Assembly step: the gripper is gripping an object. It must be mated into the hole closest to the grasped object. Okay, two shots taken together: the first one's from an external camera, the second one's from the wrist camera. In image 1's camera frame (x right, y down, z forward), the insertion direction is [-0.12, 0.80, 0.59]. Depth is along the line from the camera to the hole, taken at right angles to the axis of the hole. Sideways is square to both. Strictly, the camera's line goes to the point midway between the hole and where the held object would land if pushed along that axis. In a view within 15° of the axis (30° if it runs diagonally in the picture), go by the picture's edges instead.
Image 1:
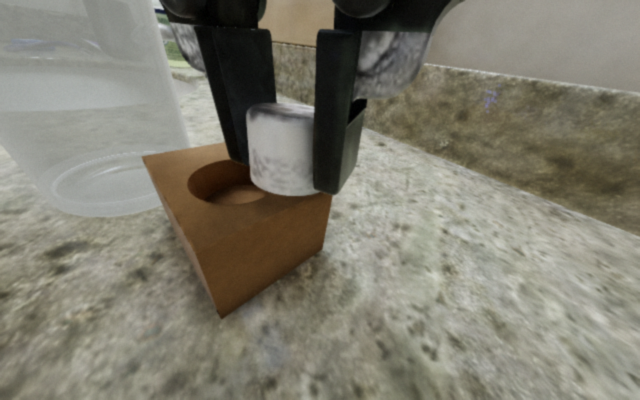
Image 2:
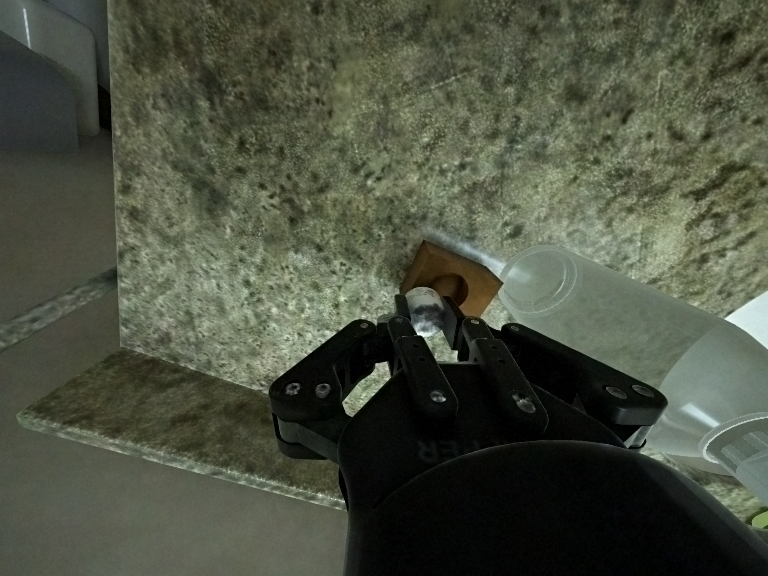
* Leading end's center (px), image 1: (292, 175)
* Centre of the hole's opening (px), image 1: (237, 177)
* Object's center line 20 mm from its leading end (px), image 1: (294, 116)
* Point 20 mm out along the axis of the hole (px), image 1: (228, 122)
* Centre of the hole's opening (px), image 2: (446, 292)
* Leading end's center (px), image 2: (421, 303)
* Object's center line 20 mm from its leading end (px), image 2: (425, 320)
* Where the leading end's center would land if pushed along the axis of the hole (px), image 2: (420, 301)
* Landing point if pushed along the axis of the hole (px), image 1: (291, 183)

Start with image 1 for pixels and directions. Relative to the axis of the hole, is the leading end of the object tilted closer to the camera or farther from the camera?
Closer

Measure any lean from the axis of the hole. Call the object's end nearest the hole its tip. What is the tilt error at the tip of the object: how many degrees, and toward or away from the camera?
4.7° toward the camera

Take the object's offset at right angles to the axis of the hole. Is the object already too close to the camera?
Yes

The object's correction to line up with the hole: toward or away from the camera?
Away

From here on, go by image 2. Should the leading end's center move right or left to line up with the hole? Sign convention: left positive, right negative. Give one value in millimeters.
-20.1

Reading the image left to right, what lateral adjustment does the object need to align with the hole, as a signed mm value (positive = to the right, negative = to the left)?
+20.1 mm
